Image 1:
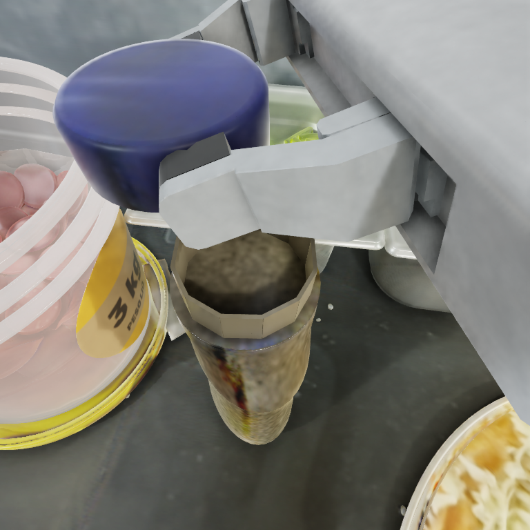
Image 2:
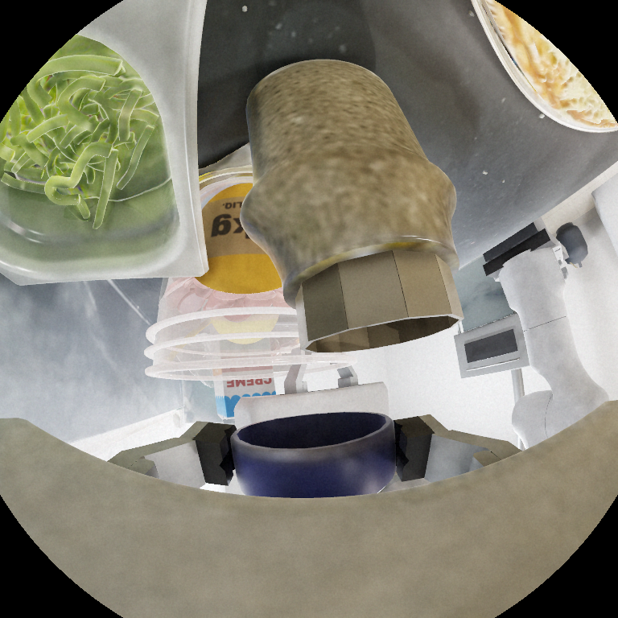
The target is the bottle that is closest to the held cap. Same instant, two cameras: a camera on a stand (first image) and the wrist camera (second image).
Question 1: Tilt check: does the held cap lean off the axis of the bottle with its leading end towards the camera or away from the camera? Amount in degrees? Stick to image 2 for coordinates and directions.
Towards, 2°

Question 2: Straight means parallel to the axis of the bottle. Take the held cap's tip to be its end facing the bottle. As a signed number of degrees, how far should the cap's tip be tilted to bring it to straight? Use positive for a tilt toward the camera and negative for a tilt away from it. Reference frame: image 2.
-2°

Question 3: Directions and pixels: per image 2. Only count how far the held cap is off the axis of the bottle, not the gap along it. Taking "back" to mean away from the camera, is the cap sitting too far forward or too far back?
too far back

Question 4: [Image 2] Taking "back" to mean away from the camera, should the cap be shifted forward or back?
forward

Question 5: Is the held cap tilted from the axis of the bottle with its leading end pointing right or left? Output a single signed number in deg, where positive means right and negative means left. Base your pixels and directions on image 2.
+1

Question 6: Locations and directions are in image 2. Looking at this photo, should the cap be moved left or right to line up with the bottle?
It should be moved right.

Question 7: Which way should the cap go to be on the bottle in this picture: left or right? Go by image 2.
right

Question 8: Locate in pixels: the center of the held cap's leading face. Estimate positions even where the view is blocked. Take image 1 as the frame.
(179, 148)

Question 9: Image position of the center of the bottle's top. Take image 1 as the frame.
(244, 253)

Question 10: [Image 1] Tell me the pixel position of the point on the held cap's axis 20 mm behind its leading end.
(161, 83)

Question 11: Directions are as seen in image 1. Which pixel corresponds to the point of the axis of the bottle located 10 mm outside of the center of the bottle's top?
(244, 234)

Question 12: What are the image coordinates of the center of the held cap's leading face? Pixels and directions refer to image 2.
(311, 426)

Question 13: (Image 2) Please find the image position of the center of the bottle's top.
(383, 338)

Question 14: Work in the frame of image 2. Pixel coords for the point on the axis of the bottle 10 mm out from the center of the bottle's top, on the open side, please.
(388, 370)

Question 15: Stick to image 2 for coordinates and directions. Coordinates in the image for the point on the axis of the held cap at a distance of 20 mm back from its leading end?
(317, 476)

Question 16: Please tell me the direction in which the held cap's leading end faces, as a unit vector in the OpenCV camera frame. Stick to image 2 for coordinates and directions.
[-0.10, -0.96, 0.25]

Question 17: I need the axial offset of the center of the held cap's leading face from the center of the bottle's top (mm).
26 mm

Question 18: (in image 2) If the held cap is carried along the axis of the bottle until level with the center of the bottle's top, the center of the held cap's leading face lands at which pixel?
(303, 354)

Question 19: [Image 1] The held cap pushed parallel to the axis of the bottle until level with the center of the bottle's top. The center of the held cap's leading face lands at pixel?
(192, 206)

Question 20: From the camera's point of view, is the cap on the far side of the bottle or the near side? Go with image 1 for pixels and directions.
The far side

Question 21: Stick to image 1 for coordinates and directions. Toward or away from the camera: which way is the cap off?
Away from the camera

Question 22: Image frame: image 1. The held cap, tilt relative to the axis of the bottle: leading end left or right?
Right

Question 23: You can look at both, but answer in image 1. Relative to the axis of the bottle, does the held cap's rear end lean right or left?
Left
